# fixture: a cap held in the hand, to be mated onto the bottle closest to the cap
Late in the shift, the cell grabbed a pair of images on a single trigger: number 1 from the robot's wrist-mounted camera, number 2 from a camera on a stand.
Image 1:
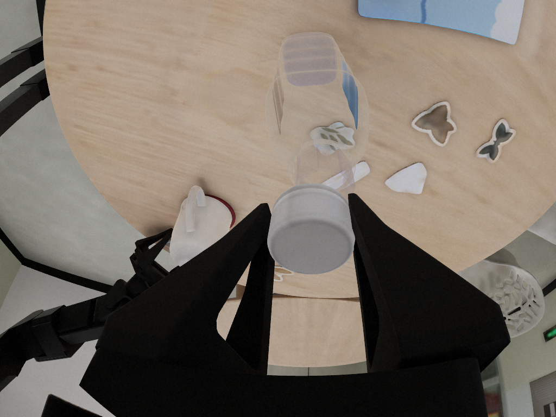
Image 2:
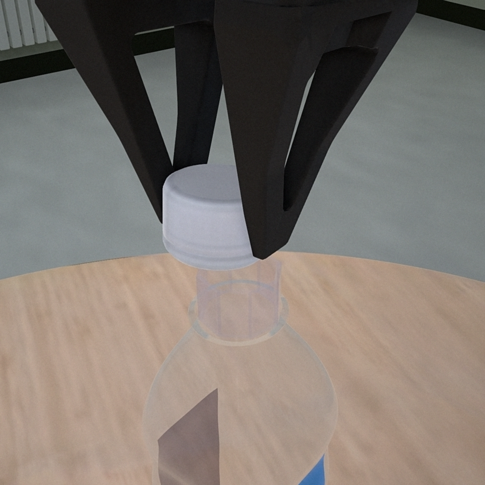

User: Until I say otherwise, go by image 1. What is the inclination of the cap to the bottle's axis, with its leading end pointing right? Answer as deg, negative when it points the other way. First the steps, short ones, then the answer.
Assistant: Leading end at [311, 212]
20 mm back along its center line: [311, 247]
If it were straight, that would be at [311, 251]
The difference has a component of 0.3 px left
At about 2.7 px/mm, that's 0.3 / 2.7 = 0.1 mm
Its tail end leans asin(0.1 / 20) = 0° that way
Answer: 0
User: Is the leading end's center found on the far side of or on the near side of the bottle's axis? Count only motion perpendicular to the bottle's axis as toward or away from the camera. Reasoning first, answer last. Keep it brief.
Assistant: Image 1: leading end at [311, 212], bottle at [324, 192]
Image 2: leading end at [216, 247], bottle at [239, 269]
Let g be the gap along the axis, d the offset away from image 1's camera, and s the offset to the right in image 1
s ≈ -5.8 mm
In image 1 it looks 7.8 mm out along the axis: 0.69 g + 0.73 d + 0.03 s = 7.8
In image 2 it looks 6.7 mm out along the axis: 0.82 g - 0.43 d - 0.37 s = 6.7
Solving: g = 7.5 mm, d = 3.8 mm
Answer: far side
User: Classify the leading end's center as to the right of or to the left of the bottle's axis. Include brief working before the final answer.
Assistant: Leading end at [311, 212], bottle at [324, 192]
Gap along the axis ≈ 7.6 mm
Pushed straight on, it lands at [311, 199]
Its miss has a component of 13.4 px left
Scale that way ≈ 2.31 px/mm
Offset = 13.4 / 2.31 = 5.8 mm
Answer: left
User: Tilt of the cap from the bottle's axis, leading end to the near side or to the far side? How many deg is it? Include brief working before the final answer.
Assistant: If it were straight, the cap would be seen about 47° from end-on
It's seen about 40° from end-on
Its tail end leans 47 - 40 = 7° to the near side, so its leading end points to the far side
Answer: 7° to the far side
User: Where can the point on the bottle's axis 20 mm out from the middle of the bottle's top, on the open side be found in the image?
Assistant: [326, 228]
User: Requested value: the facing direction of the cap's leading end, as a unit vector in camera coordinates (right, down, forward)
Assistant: [0.09, -0.64, 0.76]
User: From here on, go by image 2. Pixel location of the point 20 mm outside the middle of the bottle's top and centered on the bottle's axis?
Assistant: [238, 213]
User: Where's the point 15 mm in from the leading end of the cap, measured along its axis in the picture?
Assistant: [218, 202]
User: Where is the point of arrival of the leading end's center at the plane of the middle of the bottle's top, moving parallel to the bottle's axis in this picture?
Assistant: [217, 268]
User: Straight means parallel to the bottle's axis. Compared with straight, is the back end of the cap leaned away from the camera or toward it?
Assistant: Away from the camera
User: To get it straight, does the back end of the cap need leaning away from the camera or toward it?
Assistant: Toward the camera
